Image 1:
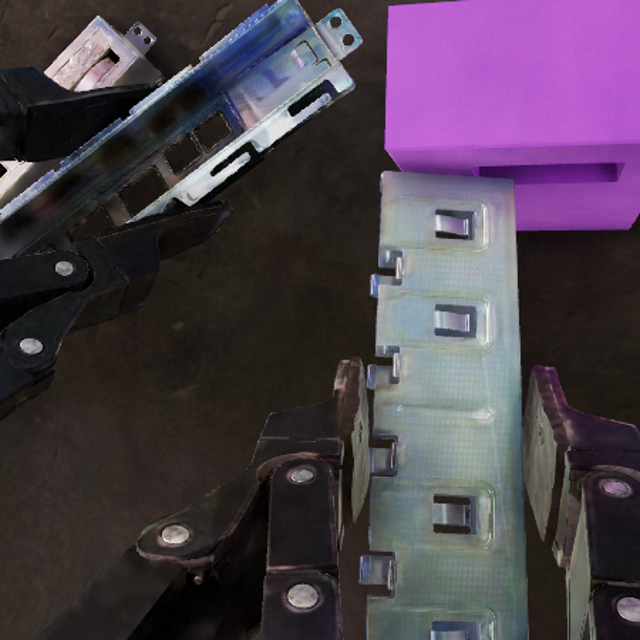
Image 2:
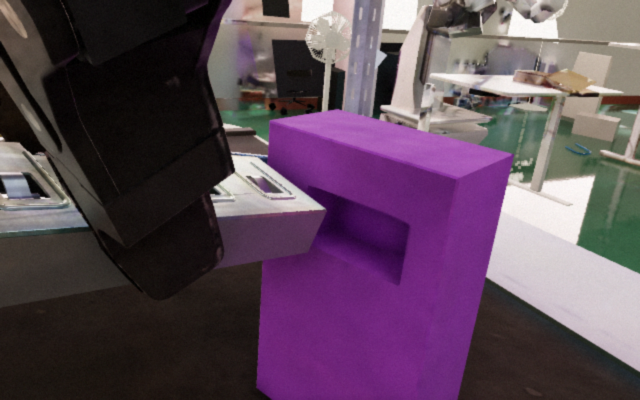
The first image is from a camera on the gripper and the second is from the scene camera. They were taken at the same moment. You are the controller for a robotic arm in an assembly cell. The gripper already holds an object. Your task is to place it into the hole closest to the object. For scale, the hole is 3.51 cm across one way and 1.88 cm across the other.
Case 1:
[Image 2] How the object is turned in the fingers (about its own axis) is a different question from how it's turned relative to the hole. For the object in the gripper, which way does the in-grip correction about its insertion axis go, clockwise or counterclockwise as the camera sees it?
counterclockwise
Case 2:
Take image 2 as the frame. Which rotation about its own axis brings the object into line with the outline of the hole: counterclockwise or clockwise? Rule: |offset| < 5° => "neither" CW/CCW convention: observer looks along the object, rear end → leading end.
Counterclockwise
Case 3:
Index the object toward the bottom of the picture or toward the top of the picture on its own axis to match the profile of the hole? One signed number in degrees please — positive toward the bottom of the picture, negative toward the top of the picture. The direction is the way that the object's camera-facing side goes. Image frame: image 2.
-13.9
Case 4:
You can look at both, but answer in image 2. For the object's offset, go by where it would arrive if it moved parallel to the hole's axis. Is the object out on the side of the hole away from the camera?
Yes
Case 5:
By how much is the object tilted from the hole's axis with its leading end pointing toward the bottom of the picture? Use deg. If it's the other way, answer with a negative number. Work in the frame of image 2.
9.1
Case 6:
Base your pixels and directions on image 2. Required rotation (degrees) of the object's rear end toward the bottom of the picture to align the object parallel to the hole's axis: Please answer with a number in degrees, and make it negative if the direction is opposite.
9.1
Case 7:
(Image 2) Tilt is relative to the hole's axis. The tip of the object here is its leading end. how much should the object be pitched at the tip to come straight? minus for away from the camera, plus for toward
+7.9°
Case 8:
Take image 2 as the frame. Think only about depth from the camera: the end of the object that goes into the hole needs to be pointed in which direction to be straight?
Toward the camera
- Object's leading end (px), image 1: (444, 183)
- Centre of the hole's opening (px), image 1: (546, 174)
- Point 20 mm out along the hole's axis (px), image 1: (546, 256)
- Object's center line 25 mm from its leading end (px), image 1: (442, 279)
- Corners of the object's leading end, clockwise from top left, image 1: (381, 165), (514, 173), (502, 199), (379, 192)
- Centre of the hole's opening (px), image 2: (351, 232)
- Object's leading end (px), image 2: (283, 203)
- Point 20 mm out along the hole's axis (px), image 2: (302, 254)
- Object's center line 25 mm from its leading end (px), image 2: (220, 207)
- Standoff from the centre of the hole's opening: 1.9 mm
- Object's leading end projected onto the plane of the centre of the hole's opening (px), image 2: (288, 201)
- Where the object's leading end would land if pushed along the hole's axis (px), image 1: (445, 175)
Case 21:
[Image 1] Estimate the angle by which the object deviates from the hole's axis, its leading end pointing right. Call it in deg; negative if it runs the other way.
-0.4
